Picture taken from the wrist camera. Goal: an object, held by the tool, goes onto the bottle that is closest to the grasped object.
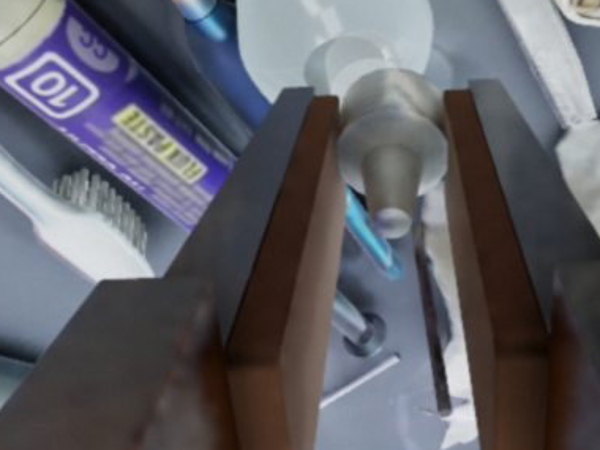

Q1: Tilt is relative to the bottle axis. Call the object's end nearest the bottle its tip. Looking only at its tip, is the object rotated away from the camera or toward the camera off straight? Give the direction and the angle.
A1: Away from the camera, 10°
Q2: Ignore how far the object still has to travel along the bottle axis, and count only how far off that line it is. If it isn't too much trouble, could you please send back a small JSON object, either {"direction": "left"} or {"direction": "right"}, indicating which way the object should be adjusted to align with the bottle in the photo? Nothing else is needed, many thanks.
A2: {"direction": "left"}
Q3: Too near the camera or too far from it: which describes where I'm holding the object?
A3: Too far from it.
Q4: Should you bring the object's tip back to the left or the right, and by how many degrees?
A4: The left, 10°
